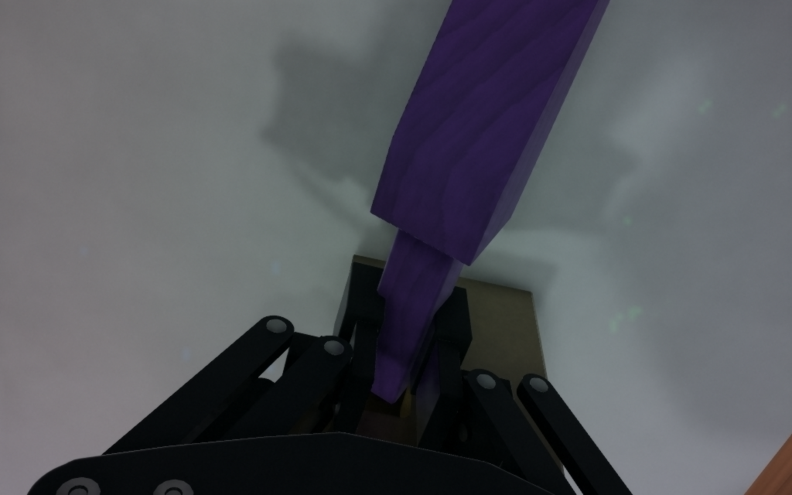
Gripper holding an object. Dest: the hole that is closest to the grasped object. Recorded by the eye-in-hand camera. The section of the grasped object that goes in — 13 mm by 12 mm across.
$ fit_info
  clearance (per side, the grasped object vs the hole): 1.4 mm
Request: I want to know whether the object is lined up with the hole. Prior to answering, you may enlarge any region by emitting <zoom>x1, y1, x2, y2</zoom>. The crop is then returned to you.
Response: <zoom>190, 185, 500, 495</zoom>
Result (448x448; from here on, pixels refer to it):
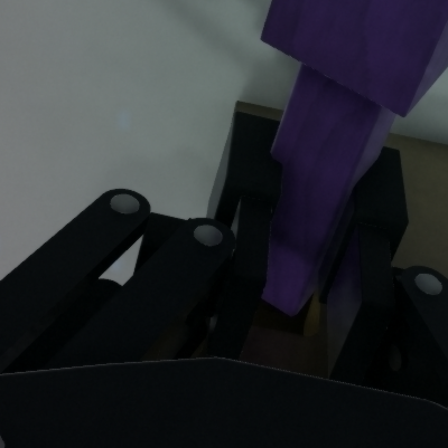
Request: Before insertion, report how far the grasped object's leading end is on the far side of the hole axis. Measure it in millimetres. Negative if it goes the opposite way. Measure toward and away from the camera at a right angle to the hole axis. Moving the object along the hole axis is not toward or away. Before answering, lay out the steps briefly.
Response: Leading end at [278, 276], hole at [274, 289]
Gap along the axis ≈ 2.7 mm
Pushed straight in, it lands at [275, 288]
Its miss has a component of 1.4 px away from the camera
Scale that way ≈ 4.75 px/mm
Offset = 1.4 / 4.75 = 0.3 mm
So: +0.3
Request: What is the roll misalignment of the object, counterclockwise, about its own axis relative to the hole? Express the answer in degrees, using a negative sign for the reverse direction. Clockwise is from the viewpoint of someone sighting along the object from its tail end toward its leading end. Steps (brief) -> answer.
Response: Across its leading end, its midline runs from [246, 256] to [311, 297]
Matched to the hole, that would run from [240, 267] to [315, 285]
So it's rolled about 24° clockwise
So: -24
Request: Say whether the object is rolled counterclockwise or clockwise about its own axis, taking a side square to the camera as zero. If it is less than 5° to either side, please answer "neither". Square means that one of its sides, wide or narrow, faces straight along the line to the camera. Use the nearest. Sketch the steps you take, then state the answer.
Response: Across its leading end, its midline runs from [246, 256] to [311, 297]
Square to the camera, that would run from [242, 262] to [314, 291]
So it's rolled about 14° clockwise
So: clockwise
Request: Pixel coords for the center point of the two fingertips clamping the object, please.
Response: [301, 164]
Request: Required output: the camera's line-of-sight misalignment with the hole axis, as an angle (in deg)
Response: 43°
